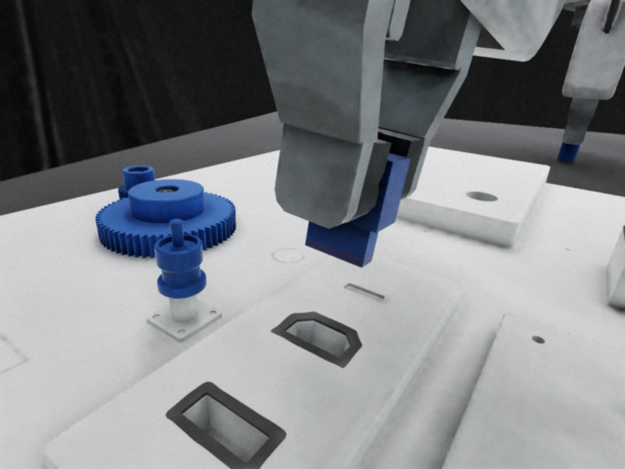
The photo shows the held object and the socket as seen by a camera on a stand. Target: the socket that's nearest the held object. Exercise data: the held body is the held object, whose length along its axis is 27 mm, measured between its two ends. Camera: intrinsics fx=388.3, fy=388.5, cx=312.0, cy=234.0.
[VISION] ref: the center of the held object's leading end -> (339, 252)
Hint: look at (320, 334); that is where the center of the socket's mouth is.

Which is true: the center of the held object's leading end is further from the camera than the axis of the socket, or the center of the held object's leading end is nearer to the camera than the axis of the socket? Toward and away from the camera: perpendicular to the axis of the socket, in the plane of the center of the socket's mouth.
further
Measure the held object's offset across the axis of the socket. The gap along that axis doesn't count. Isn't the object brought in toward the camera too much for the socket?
No
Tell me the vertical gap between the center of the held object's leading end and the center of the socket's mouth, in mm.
25.1
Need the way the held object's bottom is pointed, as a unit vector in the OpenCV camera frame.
[-0.16, 0.92, 0.35]
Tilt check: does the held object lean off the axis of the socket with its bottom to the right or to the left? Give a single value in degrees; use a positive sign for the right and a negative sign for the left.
-6
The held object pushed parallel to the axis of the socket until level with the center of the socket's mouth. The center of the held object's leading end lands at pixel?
(333, 329)
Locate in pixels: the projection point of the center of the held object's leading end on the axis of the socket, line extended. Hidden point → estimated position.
(325, 255)
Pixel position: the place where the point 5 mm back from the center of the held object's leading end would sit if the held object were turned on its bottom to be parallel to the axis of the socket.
(341, 234)
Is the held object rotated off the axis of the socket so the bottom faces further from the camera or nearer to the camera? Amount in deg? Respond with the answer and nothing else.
4° nearer
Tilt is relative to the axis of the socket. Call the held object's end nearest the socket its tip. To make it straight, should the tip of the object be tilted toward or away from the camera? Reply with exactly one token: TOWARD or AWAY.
AWAY
